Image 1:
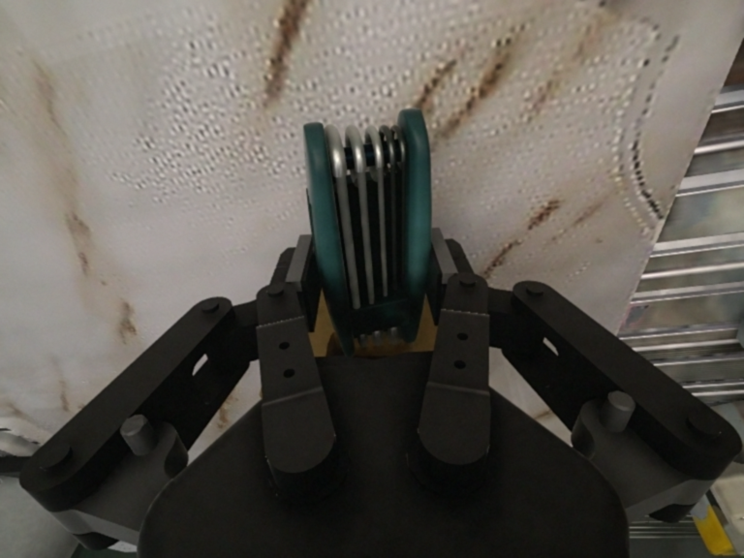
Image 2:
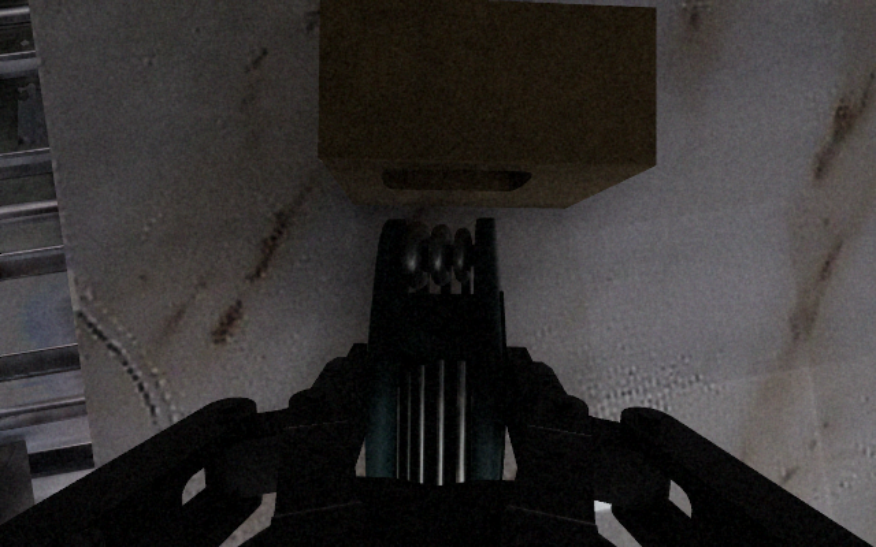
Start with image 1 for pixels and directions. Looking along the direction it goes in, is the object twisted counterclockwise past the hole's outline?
Yes.
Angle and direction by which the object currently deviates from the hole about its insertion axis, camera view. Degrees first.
16° counterclockwise
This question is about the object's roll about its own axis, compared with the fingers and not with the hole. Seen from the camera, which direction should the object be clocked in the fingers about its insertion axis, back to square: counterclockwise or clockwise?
clockwise
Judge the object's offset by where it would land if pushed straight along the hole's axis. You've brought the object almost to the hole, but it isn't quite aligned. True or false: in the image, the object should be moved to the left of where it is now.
True
